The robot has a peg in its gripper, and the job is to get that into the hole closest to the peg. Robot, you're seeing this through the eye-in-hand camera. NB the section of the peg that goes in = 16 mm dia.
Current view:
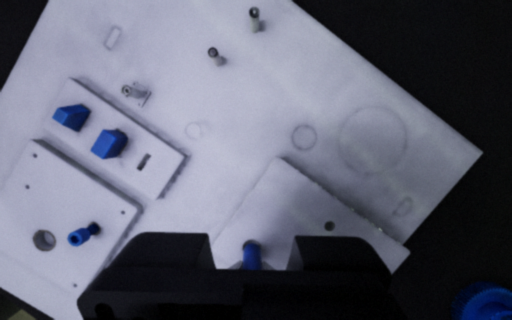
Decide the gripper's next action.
Move the peg 1.6 mm nearer to the camera. Then push it straight in.
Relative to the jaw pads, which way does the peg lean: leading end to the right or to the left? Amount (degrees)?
0.0°
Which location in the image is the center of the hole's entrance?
(252, 248)
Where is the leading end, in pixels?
(252, 251)
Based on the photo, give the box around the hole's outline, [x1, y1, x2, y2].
[242, 239, 261, 257]
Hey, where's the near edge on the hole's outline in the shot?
(252, 239)
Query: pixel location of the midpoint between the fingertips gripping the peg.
(251, 265)
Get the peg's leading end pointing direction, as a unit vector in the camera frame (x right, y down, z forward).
[0.00, -0.13, 0.99]
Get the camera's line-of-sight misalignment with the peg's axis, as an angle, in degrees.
33.1°
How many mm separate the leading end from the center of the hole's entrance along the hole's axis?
1.8 mm
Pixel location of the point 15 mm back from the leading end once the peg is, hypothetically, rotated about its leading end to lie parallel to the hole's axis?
(251, 262)
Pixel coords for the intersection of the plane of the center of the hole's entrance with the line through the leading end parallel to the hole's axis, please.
(252, 250)
